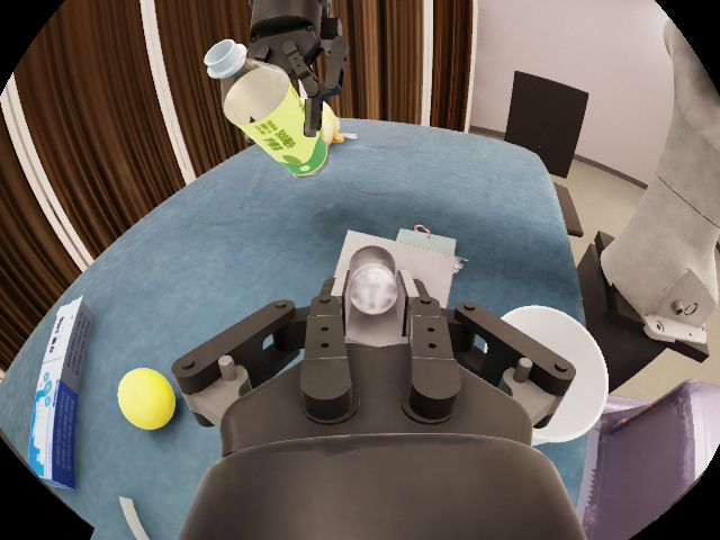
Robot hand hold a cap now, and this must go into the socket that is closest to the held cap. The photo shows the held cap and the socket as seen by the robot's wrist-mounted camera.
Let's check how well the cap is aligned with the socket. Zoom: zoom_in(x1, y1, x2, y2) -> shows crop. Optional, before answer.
zoom_in(280, 220, 420, 360)
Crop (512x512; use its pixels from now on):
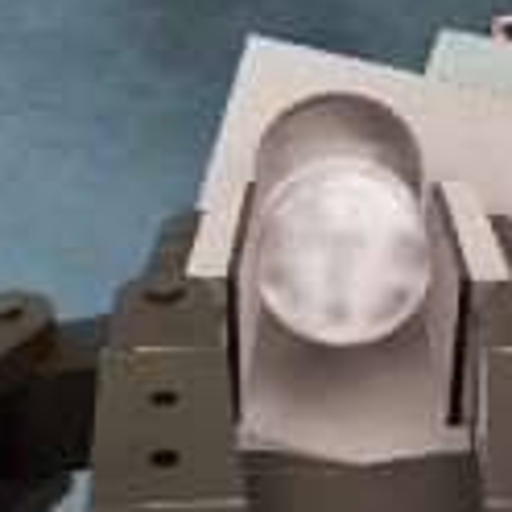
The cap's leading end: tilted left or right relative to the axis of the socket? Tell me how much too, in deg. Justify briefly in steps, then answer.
Leading end at [342, 241]
10 mm back along its center line: [343, 261]
If it were straight, that would be at [342, 228]
The difference has a component of 1.0 px right
At about 6.55 px/mm, that's 1.0 / 6.55 = 0.2 mm
Its tail end leans asin(0.2 / 10) = 1° that way, so its leading end points left
So: 1° left
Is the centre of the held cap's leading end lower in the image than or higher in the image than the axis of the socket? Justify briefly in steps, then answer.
Leading end at [342, 241], socket at [337, 172]
Gap along the axis ≈ 10.1 mm
Pushed straight in, it lands at [342, 253]
Its miss has a component of 80.3 px toward the bottom of the picture
Scale that way ≈ 5.61 px/mm
Offset = 80.3 / 5.61 = 14.3 mm
So: Lower
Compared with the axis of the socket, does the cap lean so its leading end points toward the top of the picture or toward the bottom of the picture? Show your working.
Leading end at [342, 241]
10 mm back along its center line: [343, 261]
If it were straight, that would be at [342, 228]
The difference has a component of 31.4 px toward the bottom of the picture
At about 6.42 px/mm, that's 31.4 / 6.42 = 4.9 mm
Its tail end leans asin(4.9 / 10) = 29° that way, so its leading end points toward the top of the picture
So: Up
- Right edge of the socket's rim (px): [424, 171]
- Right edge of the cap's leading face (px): [427, 239]
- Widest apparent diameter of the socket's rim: 173 px
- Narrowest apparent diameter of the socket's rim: 166 px
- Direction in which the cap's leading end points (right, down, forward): [0.03, -0.25, 0.97]
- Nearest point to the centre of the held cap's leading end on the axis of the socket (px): [337, 156]
